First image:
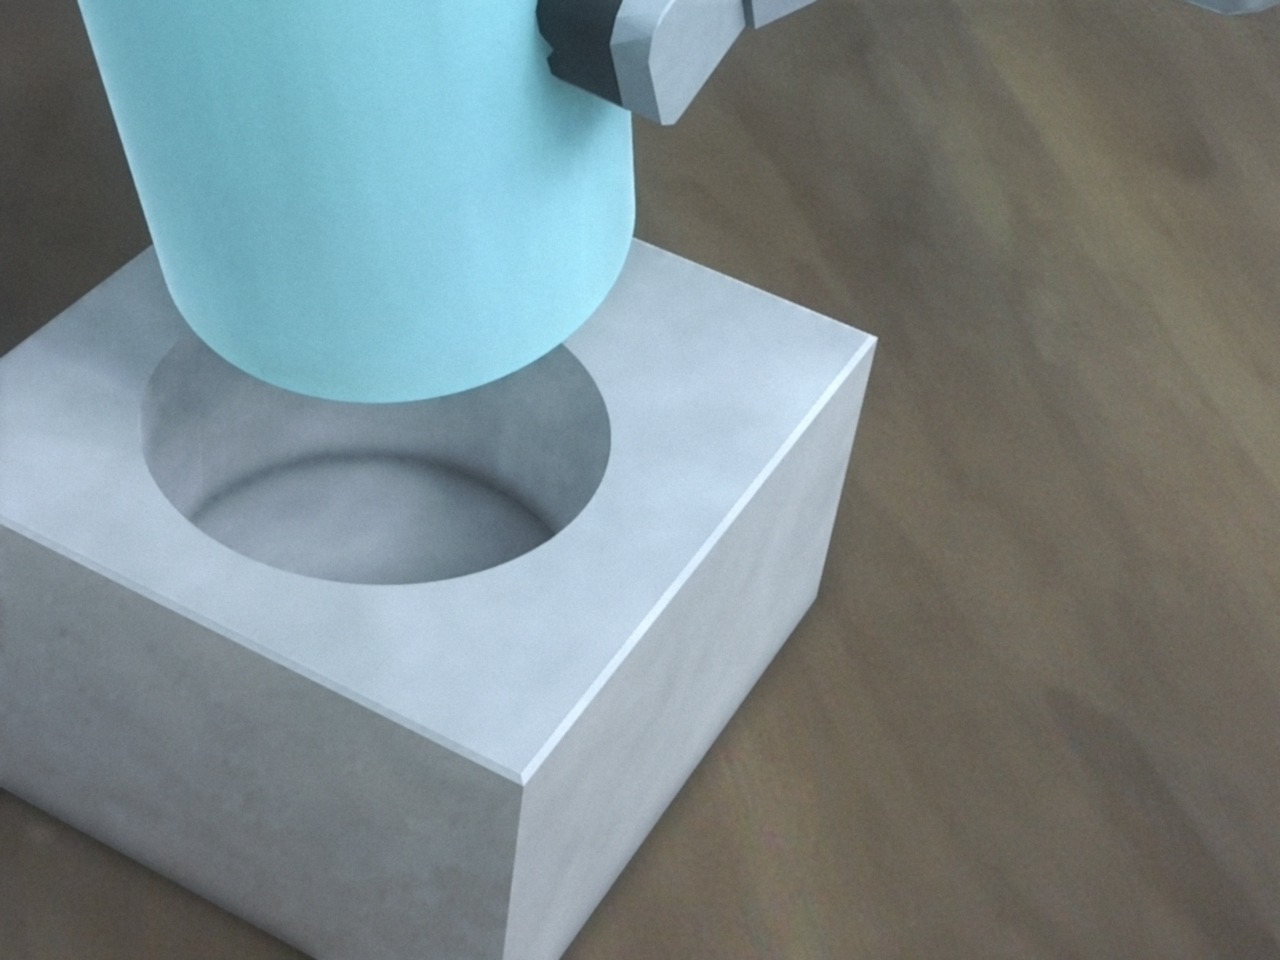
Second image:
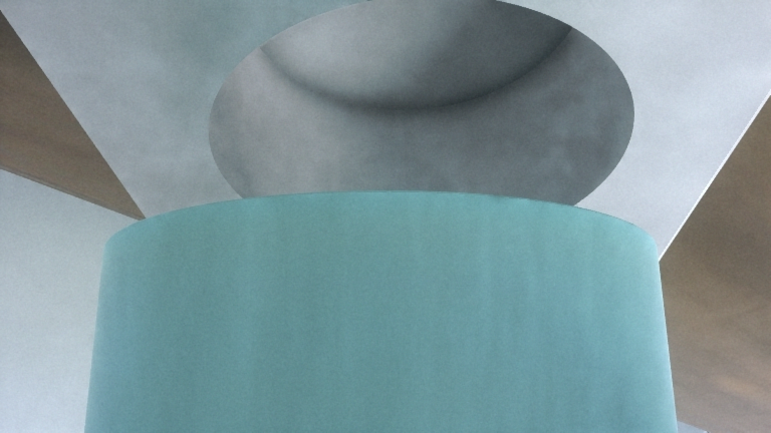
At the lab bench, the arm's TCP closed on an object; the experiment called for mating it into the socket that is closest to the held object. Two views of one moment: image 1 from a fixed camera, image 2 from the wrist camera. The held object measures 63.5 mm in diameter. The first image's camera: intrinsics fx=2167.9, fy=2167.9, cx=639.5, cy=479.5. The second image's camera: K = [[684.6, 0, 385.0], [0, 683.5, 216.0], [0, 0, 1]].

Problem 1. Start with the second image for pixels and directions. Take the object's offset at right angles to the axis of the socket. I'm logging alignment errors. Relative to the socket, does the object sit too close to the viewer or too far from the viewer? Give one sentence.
It sits too close to the viewer.
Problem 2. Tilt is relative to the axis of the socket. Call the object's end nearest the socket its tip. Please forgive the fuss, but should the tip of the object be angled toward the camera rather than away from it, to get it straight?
No
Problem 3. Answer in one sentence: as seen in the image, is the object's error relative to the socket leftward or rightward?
Its error is leftward.
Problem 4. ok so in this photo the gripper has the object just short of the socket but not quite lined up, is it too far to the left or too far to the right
too far to the left
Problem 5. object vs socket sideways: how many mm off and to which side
5.8 mm, left
